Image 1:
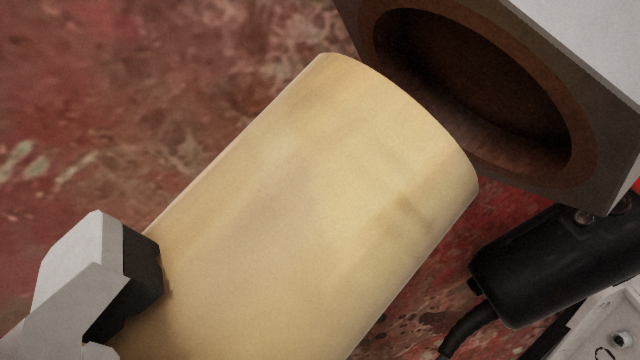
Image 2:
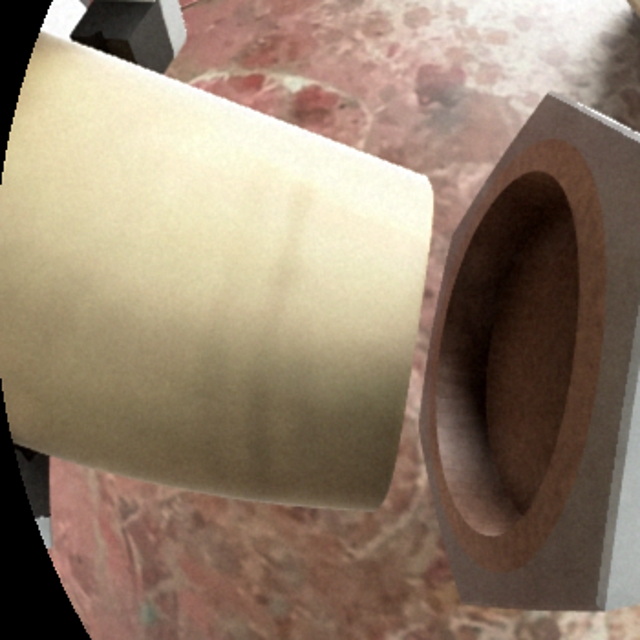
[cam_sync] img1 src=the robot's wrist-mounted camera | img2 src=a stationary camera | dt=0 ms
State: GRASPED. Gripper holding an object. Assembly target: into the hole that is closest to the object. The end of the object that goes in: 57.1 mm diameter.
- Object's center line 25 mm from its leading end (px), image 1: (333, 195)
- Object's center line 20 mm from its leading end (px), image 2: (276, 315)
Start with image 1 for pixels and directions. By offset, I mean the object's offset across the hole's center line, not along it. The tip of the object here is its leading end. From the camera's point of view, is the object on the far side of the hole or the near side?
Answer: The far side
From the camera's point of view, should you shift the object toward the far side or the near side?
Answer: The near side
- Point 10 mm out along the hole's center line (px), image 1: (435, 128)
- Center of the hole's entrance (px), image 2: (484, 347)
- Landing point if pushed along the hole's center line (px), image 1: (428, 88)
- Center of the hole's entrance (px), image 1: (460, 99)
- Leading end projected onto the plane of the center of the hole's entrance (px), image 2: (463, 356)
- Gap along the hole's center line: 14.5 mm
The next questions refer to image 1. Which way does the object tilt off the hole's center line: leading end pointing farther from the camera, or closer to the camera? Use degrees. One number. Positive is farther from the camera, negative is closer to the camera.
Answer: -0.2
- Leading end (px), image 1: (394, 127)
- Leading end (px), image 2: (386, 341)
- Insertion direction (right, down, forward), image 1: [0.66, -0.75, 0.06]
